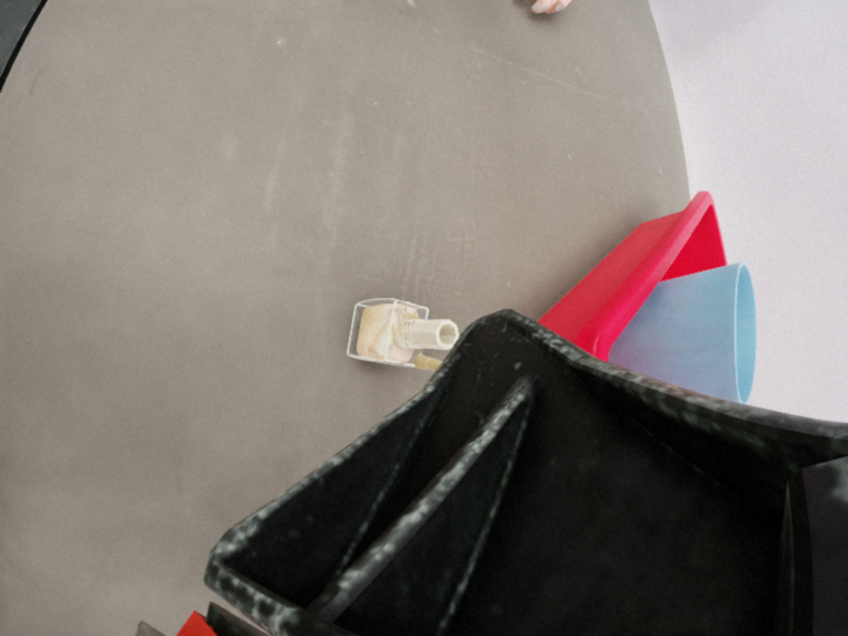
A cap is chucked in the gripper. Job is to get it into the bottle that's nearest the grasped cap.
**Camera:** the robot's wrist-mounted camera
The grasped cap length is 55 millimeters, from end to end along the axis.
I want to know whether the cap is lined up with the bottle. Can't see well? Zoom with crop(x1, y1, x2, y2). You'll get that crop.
crop(300, 230, 520, 450)
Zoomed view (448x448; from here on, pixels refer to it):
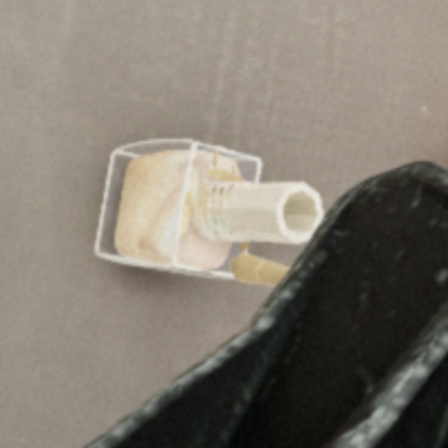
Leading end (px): [234, 265]
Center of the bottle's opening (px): [300, 213]
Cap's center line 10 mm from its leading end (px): [267, 273]
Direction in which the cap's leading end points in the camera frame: [-0.51, -0.02, 0.86]
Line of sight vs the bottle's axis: 39 degrees
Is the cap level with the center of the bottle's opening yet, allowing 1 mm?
No
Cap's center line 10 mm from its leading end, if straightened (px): [272, 270]
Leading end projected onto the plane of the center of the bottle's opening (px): [202, 261]
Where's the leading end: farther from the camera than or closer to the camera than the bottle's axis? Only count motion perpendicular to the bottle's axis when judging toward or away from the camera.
Closer
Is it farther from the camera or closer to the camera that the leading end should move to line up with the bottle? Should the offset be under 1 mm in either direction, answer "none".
Farther
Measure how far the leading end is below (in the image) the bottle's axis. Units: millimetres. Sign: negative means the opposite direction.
+10
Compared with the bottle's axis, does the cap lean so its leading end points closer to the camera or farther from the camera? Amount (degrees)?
Farther, 5 degrees
